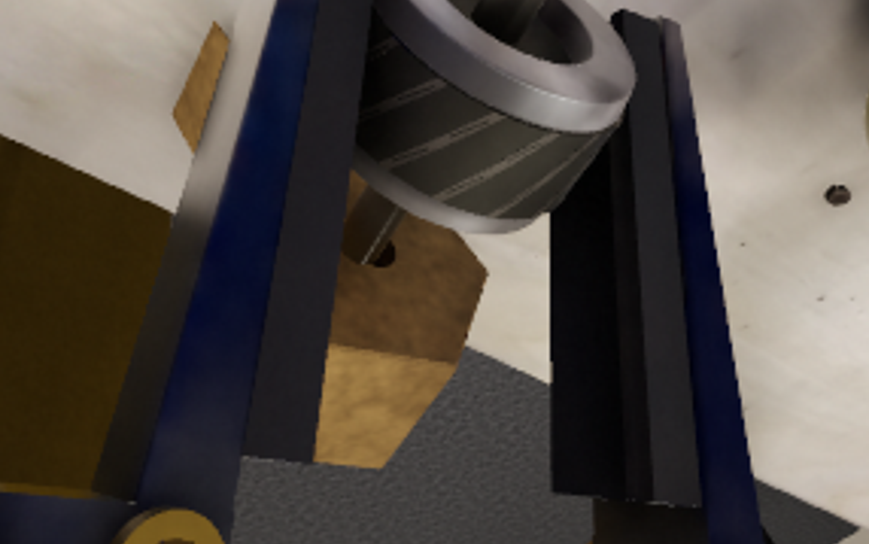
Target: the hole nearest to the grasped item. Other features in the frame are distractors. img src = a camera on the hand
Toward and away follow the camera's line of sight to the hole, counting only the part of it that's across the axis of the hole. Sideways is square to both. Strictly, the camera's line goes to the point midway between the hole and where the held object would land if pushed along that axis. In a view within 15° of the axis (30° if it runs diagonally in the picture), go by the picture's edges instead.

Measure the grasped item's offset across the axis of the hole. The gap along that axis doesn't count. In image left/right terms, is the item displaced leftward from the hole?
Yes
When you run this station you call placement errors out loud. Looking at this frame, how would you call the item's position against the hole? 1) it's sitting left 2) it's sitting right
1
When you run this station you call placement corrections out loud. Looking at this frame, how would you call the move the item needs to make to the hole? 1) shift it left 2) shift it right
2
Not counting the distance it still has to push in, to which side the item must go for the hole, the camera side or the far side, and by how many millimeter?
To the far side, 5.9 mm.
